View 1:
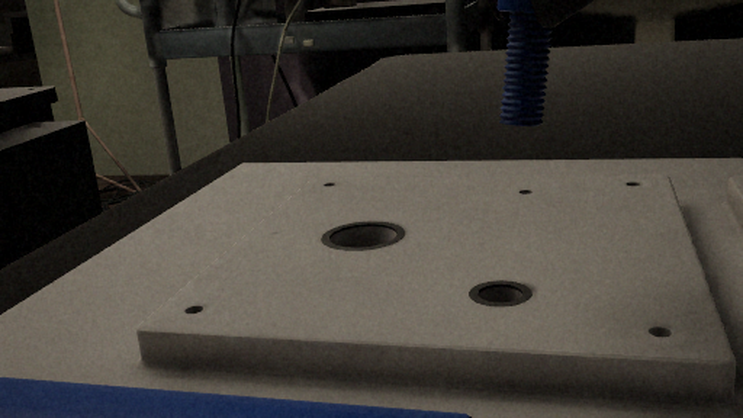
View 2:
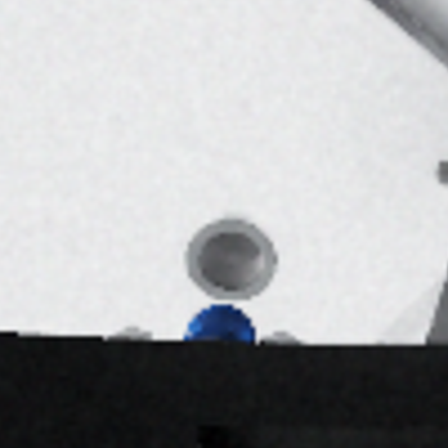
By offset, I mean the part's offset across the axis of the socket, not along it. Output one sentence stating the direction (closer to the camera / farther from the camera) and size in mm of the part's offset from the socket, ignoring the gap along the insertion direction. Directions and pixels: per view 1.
The part is 2 mm farther from the camera.
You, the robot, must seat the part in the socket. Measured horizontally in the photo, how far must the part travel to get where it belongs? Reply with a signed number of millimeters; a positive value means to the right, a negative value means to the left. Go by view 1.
-5 mm
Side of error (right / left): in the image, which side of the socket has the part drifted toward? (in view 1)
Right
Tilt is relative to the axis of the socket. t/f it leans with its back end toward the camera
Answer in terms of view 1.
false
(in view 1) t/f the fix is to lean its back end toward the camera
true
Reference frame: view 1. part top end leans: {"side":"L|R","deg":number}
{"side":"R","deg":7}
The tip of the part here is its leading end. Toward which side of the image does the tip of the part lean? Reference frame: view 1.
Left
